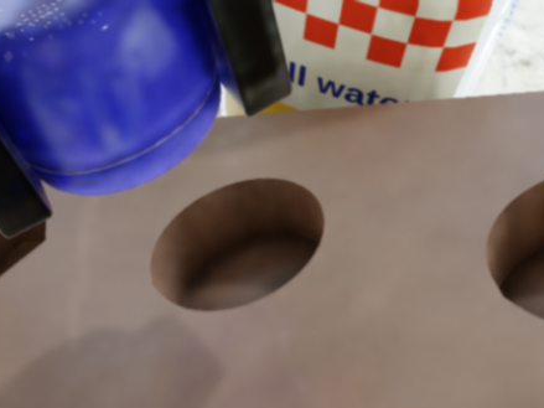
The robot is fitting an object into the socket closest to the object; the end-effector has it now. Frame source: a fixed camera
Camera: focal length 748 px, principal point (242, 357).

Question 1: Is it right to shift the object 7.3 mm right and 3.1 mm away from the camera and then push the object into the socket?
No. Tilt the object's tail end 2° away from the camera, pivoting on its leading end. Then make that move, and guide it straight in.
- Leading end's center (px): (129, 130)
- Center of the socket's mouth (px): (233, 240)
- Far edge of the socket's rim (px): (208, 192)
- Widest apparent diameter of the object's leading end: 202 px
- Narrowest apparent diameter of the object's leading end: 108 px
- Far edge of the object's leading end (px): (109, 84)
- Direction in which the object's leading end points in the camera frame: [0.29, 0.58, 0.76]
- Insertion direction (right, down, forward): [0.32, 0.60, 0.73]
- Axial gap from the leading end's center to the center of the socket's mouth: 29.1 mm
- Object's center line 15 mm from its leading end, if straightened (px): (79, 34)
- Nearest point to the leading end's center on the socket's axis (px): (169, 98)
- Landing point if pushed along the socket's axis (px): (201, 269)
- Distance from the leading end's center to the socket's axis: 7.9 mm
